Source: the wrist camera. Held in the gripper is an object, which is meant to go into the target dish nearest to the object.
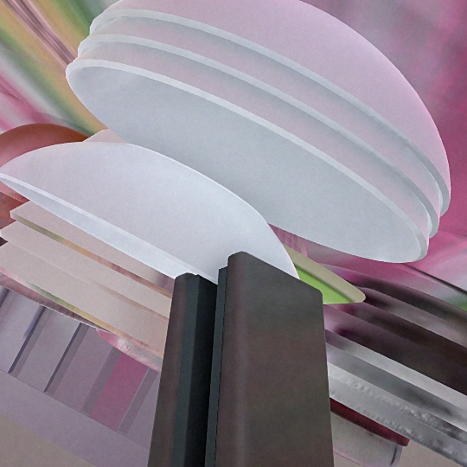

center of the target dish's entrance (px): (242, 175)
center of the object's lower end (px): (192, 187)
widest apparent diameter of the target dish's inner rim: 384 px
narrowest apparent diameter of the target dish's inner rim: 83 px
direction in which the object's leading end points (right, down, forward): [0.46, -0.88, 0.14]
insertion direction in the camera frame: [0.45, -0.89, 0.12]
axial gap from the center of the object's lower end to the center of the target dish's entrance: 3.4 mm
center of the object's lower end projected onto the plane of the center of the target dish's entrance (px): (199, 174)
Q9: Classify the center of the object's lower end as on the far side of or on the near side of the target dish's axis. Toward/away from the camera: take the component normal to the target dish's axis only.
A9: far side
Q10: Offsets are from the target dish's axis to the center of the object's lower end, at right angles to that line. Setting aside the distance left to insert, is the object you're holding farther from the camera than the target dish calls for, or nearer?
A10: Farther
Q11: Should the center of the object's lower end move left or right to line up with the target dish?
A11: right
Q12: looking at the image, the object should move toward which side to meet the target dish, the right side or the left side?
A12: the right side
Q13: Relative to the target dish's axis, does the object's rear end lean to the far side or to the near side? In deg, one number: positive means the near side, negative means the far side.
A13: 1.1
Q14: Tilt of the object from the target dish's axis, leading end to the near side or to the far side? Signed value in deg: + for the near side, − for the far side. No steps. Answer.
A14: -1.1
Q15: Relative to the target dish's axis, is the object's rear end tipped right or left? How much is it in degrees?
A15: 0.7° left
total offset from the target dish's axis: 24.0 mm
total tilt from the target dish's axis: 1.3°
